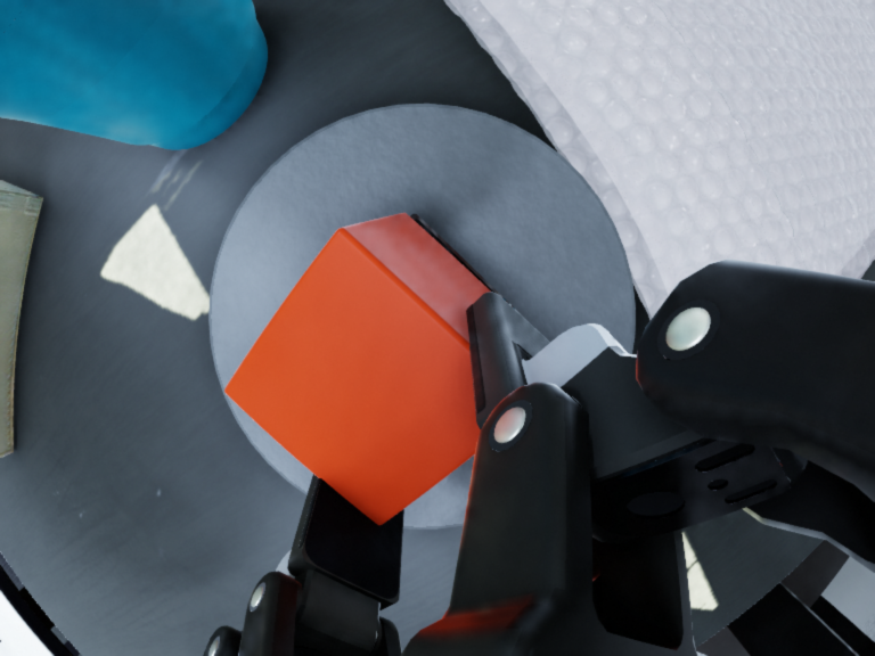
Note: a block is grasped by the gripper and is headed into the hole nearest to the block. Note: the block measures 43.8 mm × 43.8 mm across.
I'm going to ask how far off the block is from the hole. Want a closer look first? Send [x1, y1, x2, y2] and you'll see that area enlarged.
[250, 100, 640, 490]
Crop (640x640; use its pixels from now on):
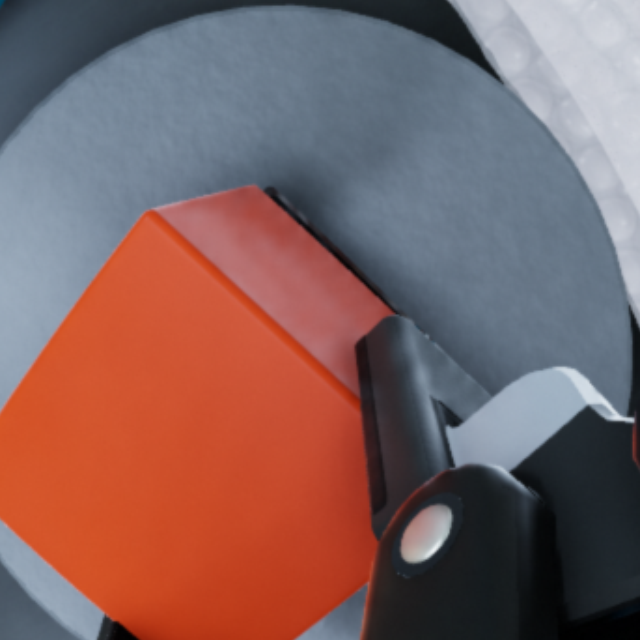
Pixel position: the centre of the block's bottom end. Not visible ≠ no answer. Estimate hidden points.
(267, 372)
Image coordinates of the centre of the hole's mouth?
(273, 370)
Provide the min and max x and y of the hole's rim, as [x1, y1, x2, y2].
[94, 183, 459, 548]
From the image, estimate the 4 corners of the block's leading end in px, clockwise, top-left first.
(253, 181), (458, 372), (280, 537), (97, 372)
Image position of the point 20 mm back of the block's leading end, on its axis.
(235, 416)
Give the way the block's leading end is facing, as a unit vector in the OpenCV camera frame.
[0.17, -0.31, 0.94]
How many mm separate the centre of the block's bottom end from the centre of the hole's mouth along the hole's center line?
Hard to tell when looking along the axis: about 0 to 11 mm. A side view would help.
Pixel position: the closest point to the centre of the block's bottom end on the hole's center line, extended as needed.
(271, 374)
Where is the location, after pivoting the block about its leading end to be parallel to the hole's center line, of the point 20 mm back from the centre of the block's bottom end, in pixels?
(257, 387)
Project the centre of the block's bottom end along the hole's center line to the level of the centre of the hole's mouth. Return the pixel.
(269, 369)
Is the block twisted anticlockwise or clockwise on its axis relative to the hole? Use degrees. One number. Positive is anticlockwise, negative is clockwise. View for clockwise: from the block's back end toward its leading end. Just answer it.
+1
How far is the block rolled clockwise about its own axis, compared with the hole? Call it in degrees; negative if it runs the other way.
-1
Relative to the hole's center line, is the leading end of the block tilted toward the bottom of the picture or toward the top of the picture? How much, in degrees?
12 degrees up
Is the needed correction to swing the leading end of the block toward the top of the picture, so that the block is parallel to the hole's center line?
no
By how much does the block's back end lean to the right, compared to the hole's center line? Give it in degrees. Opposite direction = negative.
-9
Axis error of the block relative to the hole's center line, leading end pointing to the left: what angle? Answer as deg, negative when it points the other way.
-9
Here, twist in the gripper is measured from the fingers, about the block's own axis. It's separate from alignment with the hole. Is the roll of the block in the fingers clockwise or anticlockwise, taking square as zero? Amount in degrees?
1 degree anticlockwise
